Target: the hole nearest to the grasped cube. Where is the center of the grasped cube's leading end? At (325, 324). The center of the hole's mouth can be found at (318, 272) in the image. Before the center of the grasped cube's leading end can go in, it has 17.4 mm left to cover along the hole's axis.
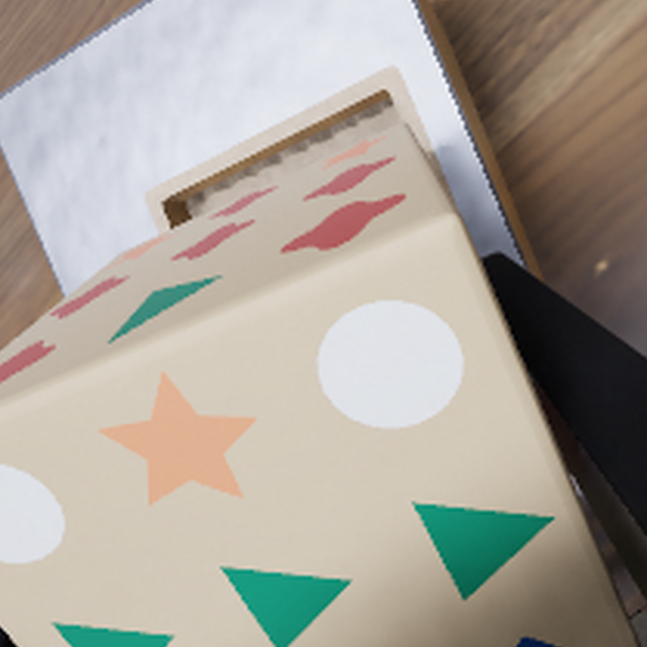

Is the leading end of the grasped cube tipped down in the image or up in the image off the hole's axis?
Up
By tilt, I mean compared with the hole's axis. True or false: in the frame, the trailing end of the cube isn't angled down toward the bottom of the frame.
False
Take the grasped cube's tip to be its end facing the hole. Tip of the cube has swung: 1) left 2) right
1
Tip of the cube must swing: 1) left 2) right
2
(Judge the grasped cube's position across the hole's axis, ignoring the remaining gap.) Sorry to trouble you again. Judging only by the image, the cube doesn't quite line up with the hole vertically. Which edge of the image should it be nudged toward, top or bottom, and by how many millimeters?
Top, 6.6 mm
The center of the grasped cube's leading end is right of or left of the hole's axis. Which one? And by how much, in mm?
7.2 mm right
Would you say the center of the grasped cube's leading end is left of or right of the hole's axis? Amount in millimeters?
7.2 mm right
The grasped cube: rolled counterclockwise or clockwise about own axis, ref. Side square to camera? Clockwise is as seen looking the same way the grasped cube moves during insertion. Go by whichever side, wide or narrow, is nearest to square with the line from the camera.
Counterclockwise
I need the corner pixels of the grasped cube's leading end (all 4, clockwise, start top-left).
(117, 252), (406, 118), (523, 393), (261, 486)
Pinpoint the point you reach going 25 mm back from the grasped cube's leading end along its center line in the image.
(313, 402)
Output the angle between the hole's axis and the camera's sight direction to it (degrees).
21
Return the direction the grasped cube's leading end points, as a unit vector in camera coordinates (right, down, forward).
[0.05, -0.33, 0.94]
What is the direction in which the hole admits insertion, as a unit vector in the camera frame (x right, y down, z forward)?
[0.28, -0.13, 0.95]
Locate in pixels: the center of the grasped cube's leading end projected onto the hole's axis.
(289, 287)
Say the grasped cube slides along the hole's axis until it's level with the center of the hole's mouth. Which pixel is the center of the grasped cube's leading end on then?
(349, 304)
